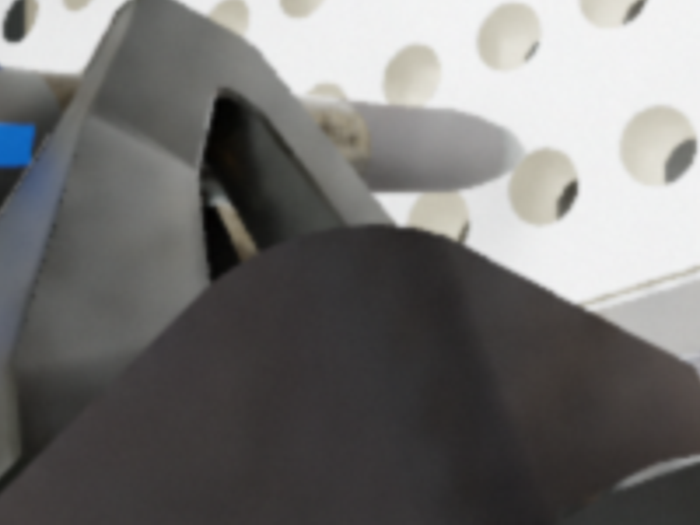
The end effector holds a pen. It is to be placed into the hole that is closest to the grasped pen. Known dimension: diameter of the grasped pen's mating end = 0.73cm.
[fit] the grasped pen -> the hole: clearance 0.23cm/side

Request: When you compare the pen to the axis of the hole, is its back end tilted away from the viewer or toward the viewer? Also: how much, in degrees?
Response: toward, 9 degrees
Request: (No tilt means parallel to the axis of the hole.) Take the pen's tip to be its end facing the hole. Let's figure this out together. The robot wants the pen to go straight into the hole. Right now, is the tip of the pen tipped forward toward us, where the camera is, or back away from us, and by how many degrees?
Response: Back away from us, 9 degrees.
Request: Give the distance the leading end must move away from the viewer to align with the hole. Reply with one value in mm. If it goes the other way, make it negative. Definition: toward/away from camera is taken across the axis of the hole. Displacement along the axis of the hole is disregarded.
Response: 0.9
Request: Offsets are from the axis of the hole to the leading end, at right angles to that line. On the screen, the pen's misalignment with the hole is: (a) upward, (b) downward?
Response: (a) upward
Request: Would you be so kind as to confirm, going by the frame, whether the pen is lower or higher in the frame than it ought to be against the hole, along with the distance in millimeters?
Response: Higher, 2.8 mm
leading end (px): [518, 151]
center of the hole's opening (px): [542, 186]
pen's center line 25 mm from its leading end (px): [435, 149]
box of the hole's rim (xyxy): [507, 147, 579, 226]
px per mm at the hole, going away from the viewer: 6.0
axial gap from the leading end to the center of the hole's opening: 11.7 mm
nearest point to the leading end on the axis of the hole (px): [504, 167]
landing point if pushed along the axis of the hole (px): [555, 172]
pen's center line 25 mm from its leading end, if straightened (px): [426, 102]
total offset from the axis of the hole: 2.9 mm
